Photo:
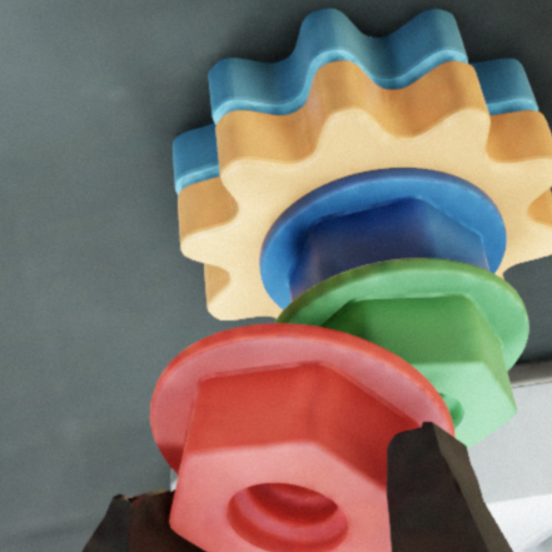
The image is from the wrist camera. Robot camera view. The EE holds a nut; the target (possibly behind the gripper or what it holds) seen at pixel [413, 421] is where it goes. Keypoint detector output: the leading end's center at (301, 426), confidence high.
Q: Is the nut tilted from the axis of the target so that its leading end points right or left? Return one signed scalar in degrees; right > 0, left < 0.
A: 13

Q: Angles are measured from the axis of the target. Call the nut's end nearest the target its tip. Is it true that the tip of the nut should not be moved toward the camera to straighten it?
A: No

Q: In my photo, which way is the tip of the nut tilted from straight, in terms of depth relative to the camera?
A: Away from the camera

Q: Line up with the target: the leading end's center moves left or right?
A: Right

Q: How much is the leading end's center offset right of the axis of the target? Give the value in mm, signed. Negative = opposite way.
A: -13

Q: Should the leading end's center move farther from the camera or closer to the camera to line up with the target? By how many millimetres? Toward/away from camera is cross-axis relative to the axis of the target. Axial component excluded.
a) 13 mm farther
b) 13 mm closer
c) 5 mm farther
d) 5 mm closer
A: a

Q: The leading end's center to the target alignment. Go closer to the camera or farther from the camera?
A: Farther
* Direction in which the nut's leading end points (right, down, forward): [0.17, -0.63, 0.75]
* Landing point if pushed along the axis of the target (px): (295, 383)
